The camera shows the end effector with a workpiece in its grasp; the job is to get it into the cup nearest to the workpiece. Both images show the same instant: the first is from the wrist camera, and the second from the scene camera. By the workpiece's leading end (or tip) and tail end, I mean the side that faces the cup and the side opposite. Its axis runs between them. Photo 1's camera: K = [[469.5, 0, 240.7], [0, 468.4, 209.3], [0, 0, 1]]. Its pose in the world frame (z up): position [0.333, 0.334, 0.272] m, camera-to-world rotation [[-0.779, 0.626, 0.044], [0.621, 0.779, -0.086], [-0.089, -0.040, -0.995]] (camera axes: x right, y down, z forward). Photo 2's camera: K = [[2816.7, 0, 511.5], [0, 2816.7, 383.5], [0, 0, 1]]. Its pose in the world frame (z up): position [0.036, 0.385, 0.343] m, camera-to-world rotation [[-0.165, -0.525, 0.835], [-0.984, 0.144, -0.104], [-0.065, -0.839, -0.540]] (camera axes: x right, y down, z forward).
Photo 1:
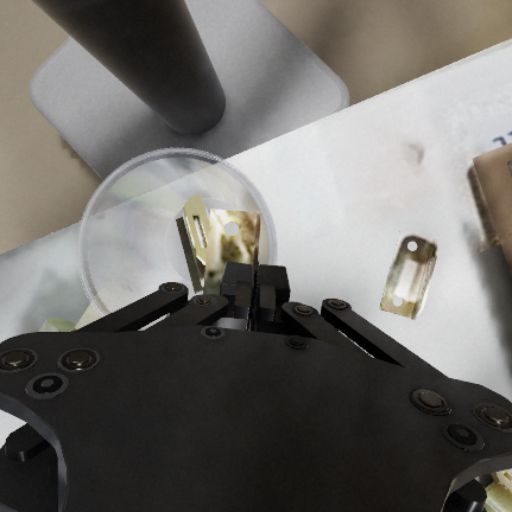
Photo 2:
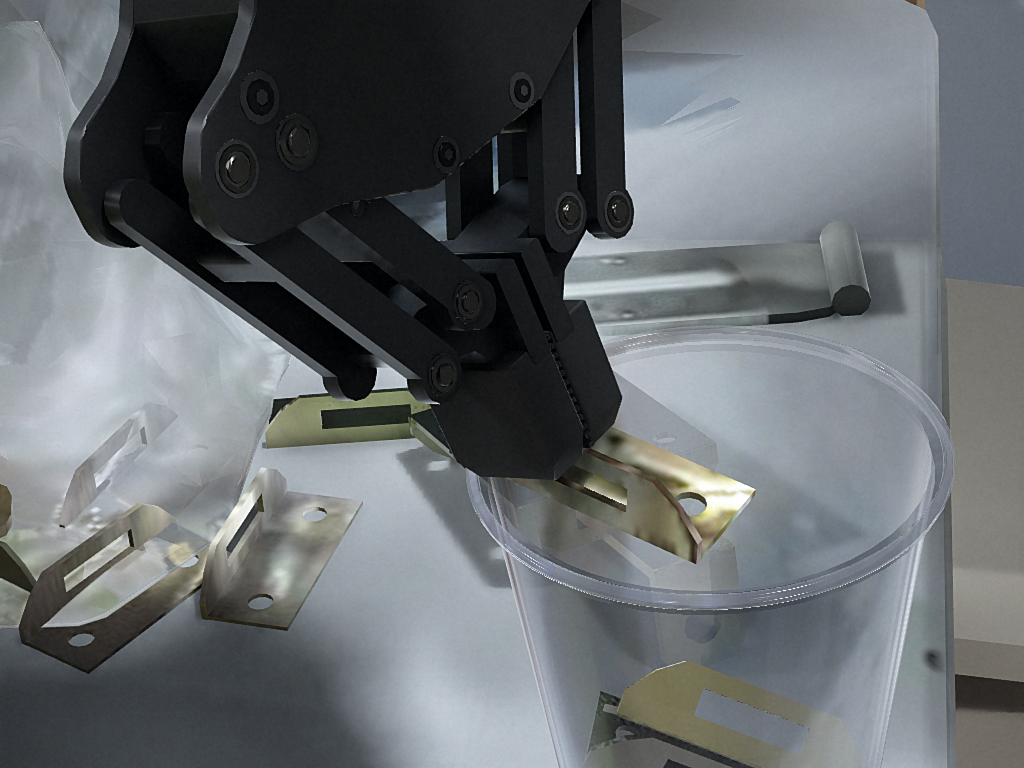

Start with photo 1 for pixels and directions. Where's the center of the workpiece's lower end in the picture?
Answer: [230, 271]
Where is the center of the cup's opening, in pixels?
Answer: [174, 249]
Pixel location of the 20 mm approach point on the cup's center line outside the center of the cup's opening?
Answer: [159, 252]
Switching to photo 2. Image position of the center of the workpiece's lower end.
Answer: [601, 475]
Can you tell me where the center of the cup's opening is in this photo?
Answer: [709, 451]
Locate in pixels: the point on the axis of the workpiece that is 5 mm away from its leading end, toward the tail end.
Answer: [602, 448]
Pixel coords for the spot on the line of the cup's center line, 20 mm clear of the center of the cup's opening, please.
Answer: [705, 334]
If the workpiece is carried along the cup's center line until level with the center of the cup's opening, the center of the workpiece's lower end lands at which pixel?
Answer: [603, 515]
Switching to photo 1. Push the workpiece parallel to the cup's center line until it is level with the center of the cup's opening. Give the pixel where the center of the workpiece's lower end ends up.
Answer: [232, 269]
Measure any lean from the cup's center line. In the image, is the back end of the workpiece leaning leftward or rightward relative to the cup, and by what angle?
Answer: Rightward, 5°
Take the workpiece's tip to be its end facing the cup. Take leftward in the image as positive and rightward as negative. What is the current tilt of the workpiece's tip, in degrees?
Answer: 5°
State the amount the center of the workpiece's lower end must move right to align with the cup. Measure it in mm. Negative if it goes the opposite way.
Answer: -20.2
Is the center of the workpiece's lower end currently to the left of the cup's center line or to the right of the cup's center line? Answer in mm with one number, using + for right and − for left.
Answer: 20.2
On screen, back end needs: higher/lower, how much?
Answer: Lower, 8°
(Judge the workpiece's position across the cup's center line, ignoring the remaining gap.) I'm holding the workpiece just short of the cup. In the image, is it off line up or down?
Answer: down
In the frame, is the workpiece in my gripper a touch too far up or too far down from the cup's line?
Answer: down
